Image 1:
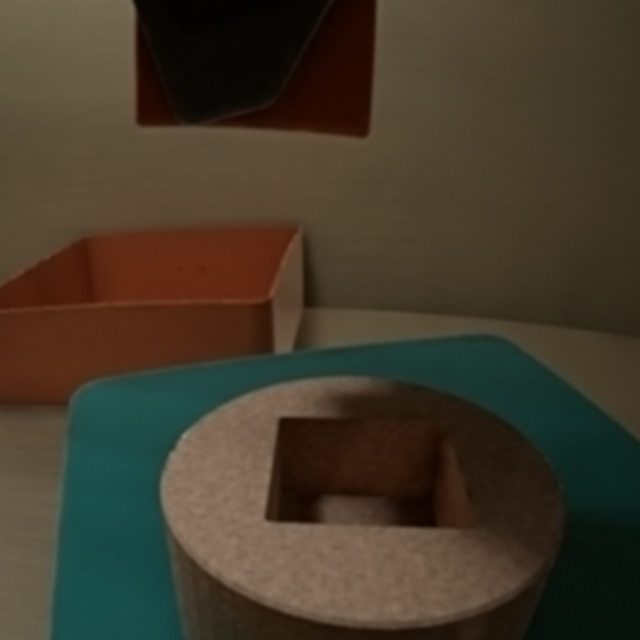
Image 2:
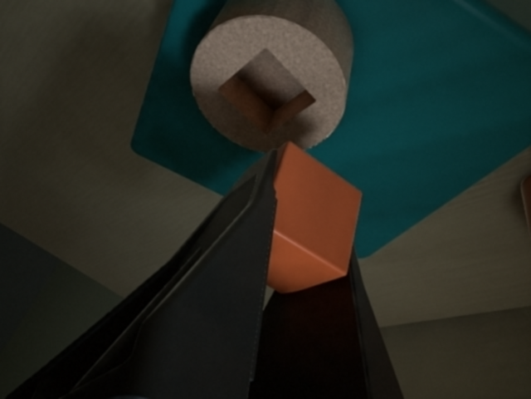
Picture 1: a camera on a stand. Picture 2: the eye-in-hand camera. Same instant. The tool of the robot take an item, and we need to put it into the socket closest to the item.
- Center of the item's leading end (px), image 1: [247, 127]
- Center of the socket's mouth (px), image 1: [366, 465]
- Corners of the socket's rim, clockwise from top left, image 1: [278, 416], [444, 421], [476, 529], [263, 521]
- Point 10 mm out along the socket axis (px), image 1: [371, 410]
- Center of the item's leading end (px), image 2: [297, 185]
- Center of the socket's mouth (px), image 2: [265, 95]
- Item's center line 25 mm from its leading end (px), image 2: [277, 251]
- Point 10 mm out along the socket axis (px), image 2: [260, 109]
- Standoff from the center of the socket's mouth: 0.0509 m
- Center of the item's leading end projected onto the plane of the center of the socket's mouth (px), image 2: [318, 95]
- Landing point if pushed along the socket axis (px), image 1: [265, 420]
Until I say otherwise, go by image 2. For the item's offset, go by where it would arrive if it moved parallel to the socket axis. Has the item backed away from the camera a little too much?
No
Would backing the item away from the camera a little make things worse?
No
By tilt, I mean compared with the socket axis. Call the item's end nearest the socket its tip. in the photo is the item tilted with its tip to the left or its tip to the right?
right
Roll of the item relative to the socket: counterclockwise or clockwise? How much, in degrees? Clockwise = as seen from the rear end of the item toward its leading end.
Counterclockwise, 9°
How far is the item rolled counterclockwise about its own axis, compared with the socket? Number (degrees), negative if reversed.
9
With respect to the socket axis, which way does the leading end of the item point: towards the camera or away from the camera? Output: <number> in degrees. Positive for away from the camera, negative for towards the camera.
-6
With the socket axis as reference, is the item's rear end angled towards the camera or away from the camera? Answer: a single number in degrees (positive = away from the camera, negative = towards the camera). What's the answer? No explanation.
6
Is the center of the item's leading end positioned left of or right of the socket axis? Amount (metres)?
Right, 0.0208 m
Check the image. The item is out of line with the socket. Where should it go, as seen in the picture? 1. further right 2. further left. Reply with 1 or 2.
2
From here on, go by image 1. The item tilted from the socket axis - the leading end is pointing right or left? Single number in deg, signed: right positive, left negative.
-6
